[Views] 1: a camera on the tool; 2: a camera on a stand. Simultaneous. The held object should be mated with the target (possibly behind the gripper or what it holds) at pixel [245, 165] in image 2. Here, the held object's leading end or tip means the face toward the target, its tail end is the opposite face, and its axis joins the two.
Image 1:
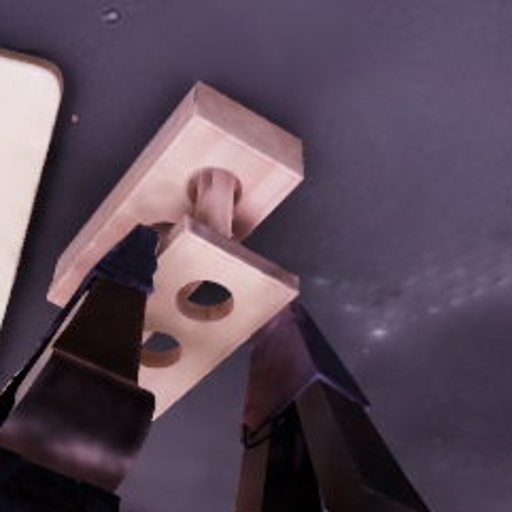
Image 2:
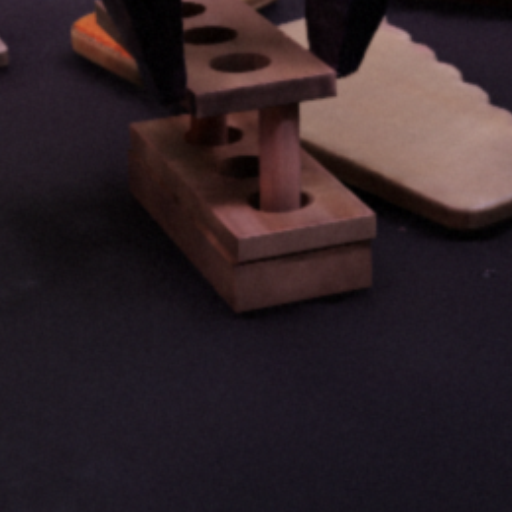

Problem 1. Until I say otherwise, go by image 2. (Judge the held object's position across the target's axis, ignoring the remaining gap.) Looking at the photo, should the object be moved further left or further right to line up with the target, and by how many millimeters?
Further right, 6.6 mm

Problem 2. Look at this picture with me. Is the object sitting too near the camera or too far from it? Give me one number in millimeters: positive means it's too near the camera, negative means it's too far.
-6.2 mm
